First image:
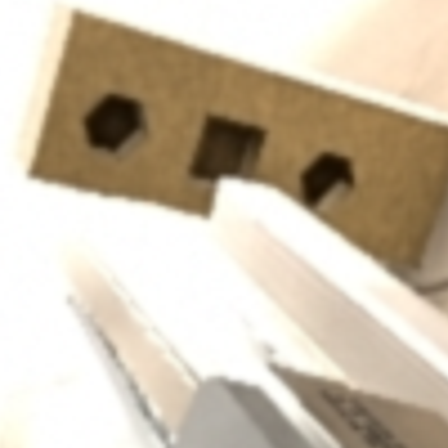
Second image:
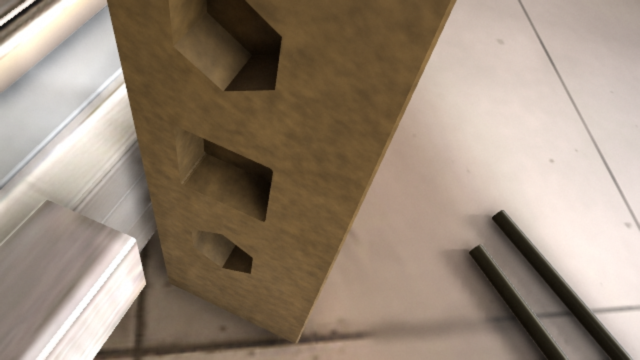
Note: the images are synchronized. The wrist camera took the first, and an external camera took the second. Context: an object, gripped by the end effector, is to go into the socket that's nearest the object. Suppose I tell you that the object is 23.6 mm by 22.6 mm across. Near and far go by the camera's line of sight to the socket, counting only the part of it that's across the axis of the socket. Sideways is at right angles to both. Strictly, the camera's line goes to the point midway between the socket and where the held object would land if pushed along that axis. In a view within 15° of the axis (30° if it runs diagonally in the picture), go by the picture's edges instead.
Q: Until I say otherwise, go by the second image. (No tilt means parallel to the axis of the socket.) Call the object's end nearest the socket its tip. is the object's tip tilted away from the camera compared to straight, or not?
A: yes
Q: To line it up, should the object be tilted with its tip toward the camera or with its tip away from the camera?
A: Tilt it 4° with its tip toward the camera.
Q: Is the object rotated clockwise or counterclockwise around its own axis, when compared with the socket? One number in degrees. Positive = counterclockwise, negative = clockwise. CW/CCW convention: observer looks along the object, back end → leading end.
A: 2
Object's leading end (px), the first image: (240, 214)
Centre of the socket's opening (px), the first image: (227, 155)
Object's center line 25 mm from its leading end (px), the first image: (261, 231)
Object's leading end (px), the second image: (98, 244)
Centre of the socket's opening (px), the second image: (222, 177)
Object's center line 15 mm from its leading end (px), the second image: (54, 296)
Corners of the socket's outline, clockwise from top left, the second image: (173, 124), (273, 169), (265, 222), (180, 183)
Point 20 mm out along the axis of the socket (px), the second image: (183, 233)
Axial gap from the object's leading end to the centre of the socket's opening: 32.6 mm
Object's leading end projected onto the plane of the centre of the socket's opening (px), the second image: (173, 150)
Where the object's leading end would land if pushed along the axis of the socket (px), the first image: (211, 190)
